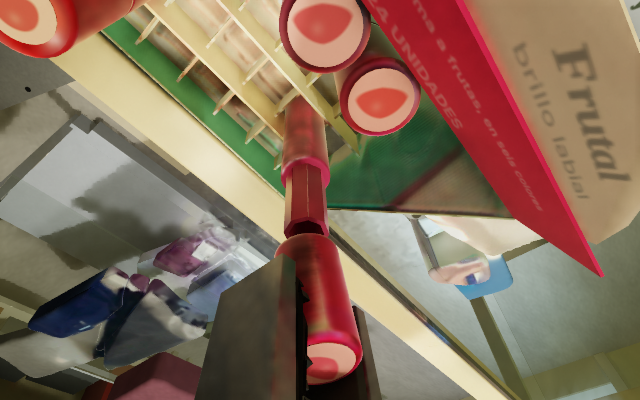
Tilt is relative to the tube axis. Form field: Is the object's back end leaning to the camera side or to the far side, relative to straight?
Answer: The back end leans 4° to the camera side.
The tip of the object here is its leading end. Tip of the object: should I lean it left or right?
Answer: Right.
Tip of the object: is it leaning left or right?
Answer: Left.
